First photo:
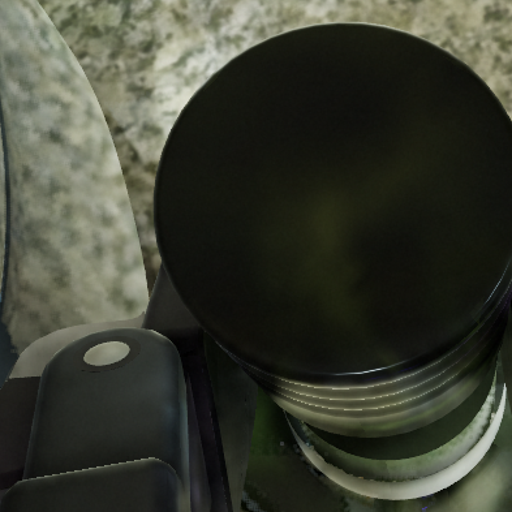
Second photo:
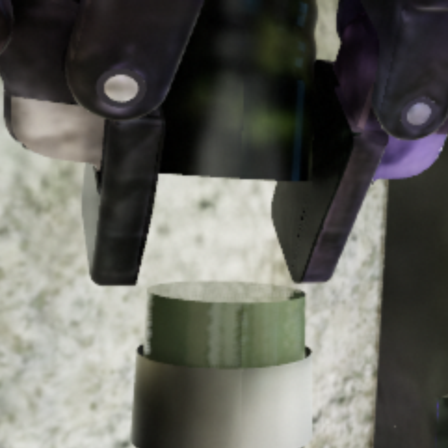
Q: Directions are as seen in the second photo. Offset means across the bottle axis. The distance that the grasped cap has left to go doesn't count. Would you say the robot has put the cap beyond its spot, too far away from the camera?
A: Yes

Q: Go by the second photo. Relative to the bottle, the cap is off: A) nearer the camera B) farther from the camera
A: B

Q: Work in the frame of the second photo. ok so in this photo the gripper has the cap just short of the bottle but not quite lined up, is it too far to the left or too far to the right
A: too far to the left

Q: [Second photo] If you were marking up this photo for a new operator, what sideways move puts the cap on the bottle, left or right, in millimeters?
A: Right, 1 mm
